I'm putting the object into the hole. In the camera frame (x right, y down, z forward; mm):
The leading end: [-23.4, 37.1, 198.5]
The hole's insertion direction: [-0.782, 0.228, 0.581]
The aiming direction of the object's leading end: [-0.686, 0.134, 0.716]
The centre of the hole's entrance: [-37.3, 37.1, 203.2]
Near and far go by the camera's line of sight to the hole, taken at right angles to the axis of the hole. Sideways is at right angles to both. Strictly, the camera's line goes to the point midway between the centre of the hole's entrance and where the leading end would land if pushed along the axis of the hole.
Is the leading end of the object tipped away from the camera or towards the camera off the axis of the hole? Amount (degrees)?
9 deg away
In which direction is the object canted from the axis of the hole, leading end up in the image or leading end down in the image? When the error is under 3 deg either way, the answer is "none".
Up
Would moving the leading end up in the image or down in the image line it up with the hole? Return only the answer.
Up
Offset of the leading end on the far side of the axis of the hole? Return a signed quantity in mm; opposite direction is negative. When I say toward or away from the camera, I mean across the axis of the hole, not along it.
+4.6
